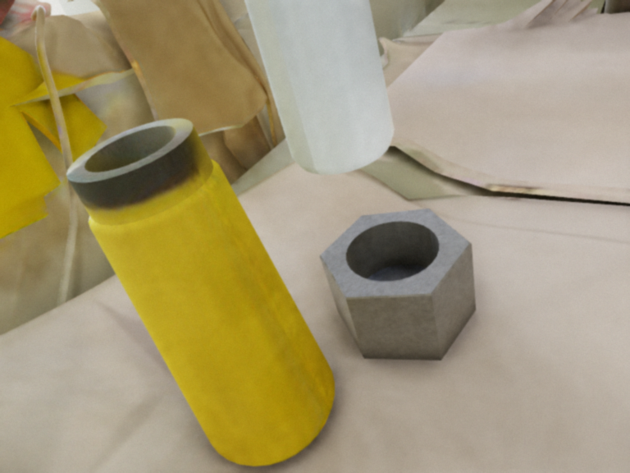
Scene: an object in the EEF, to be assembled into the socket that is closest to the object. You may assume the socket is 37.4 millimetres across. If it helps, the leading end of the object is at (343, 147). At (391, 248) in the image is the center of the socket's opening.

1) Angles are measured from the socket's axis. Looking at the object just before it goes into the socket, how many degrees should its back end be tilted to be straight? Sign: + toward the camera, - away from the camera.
-4°

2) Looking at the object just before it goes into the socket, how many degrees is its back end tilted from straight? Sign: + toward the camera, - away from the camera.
+4°

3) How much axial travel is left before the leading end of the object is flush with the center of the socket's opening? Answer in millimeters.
47 mm

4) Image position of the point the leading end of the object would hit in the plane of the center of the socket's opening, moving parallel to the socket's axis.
(368, 250)

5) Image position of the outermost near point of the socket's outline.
(399, 279)

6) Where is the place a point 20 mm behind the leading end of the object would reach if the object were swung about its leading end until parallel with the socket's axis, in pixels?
(329, 91)

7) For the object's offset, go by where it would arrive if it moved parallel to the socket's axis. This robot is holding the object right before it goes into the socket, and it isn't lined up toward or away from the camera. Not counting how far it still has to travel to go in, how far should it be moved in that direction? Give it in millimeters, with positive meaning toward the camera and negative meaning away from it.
+2 mm

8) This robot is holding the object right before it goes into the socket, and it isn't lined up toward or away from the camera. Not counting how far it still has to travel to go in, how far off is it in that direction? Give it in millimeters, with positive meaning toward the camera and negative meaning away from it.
-2 mm

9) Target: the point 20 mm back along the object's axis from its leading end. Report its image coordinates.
(329, 93)

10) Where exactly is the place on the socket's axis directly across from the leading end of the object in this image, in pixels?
(369, 143)

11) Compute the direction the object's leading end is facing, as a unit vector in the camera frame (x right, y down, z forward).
[0.26, 0.74, 0.62]
